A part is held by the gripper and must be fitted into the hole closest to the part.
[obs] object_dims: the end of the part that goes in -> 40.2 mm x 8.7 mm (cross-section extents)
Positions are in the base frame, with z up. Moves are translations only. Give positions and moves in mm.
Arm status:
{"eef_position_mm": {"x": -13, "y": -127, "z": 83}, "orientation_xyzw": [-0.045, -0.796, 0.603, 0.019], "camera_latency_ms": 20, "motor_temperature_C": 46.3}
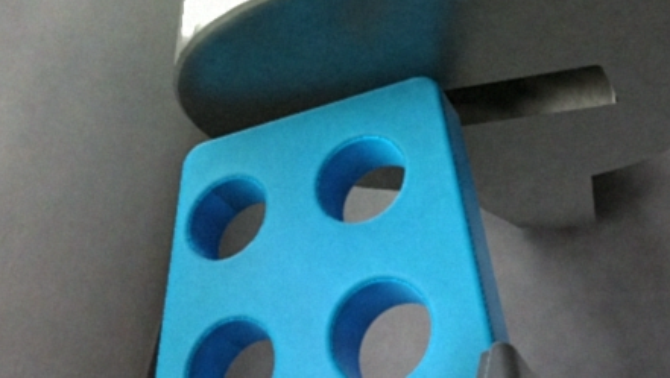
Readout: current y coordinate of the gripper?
-127 mm
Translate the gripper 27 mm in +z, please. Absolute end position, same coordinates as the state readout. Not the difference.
{"x": -13, "y": -127, "z": 110}
